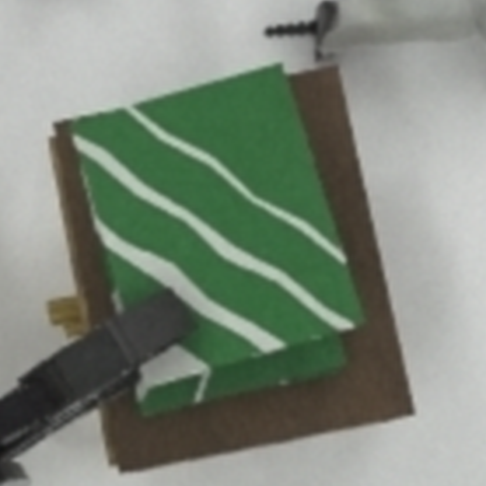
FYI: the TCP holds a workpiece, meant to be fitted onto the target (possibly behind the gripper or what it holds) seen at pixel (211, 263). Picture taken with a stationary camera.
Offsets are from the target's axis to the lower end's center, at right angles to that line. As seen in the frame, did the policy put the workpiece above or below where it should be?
Above
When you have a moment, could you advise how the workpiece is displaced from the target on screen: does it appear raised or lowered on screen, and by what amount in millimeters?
Raised, 14.0 mm
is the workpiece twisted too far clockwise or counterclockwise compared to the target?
counterclockwise
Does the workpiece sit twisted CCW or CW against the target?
It sits twisted 2° CCW.
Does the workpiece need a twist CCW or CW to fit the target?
It needs a 2° twist CW.
